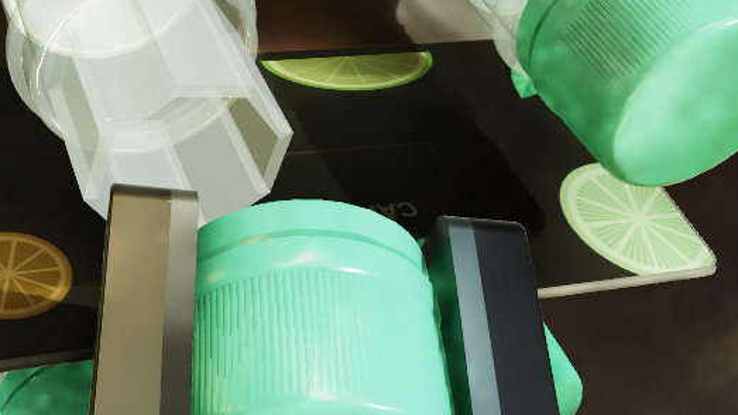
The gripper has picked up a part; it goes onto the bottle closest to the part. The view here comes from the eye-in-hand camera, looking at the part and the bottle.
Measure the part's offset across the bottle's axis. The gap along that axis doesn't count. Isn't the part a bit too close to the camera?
No
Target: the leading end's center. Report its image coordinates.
[294, 281]
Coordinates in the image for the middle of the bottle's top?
[190, 166]
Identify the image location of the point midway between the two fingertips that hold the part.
[295, 256]
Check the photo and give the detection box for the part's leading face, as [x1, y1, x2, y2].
[162, 198, 425, 351]
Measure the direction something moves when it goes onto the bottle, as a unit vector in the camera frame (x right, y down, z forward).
[-0.34, -0.64, 0.69]
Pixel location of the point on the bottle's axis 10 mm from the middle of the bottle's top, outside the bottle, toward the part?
[224, 244]
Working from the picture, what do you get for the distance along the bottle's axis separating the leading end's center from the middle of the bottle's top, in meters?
0.0097
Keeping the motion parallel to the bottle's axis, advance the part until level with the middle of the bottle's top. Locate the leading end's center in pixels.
[258, 208]
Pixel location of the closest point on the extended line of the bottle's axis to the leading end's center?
[223, 242]
